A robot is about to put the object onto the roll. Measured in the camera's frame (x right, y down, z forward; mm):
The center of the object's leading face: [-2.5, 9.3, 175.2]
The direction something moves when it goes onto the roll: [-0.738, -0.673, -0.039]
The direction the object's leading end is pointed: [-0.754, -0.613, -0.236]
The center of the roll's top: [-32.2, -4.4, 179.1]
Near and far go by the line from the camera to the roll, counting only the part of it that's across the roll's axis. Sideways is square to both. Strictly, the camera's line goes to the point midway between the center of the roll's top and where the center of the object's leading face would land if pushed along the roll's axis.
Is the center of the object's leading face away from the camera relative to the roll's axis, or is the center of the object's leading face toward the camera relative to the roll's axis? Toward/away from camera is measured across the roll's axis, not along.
Toward
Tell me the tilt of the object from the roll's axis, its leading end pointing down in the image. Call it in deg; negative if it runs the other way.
4
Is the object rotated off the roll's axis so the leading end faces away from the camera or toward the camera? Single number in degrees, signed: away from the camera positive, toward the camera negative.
-11
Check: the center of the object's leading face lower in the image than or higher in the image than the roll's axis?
Higher
